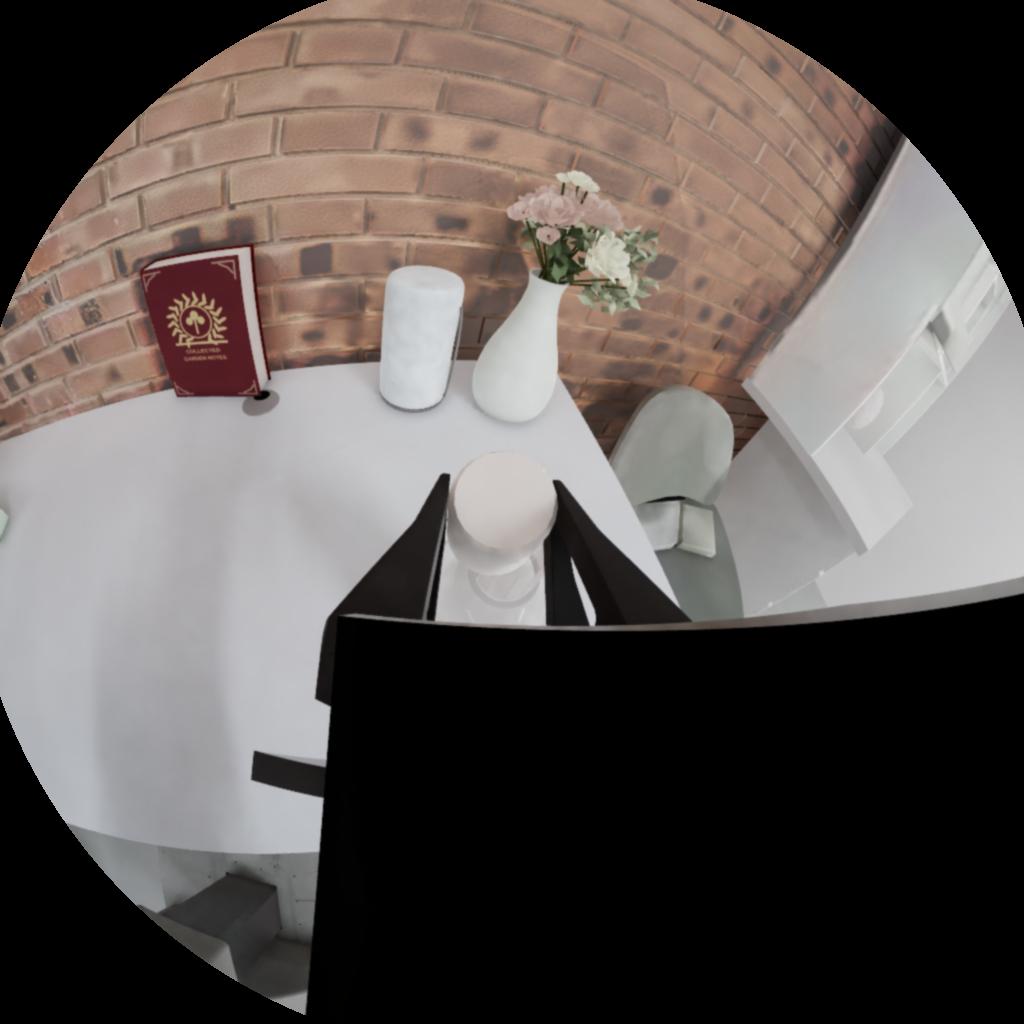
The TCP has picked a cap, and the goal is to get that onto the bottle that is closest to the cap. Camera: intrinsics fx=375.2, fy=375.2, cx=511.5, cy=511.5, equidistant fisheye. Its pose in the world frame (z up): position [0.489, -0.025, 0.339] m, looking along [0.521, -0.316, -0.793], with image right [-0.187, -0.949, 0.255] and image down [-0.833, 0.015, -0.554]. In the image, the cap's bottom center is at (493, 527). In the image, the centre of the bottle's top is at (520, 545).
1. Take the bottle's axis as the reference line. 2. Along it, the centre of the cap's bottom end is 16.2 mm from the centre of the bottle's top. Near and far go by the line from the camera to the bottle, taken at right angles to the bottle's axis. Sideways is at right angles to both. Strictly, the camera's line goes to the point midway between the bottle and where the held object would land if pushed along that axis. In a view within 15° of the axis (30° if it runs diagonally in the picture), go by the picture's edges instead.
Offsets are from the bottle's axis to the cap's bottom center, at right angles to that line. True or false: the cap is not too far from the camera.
True

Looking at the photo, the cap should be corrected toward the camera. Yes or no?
No

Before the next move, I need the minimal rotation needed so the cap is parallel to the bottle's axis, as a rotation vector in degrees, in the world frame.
[7, 13, 0]
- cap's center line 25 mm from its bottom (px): (503, 503)
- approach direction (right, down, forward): [-0.26, 0.55, 0.79]
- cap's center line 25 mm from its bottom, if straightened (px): (509, 488)

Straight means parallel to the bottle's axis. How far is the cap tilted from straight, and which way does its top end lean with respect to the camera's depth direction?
14 degrees, top end toward the camera

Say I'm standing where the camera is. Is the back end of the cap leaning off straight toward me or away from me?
Toward
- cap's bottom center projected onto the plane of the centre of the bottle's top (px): (485, 547)

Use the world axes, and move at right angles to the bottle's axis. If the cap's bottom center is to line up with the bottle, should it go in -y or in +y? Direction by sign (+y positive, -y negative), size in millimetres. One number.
-15.6

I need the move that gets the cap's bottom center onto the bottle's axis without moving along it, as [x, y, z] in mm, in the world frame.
[0.5, -15.6, 0.0]
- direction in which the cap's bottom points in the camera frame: [-0.17, 0.35, 0.92]
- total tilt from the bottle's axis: 14°
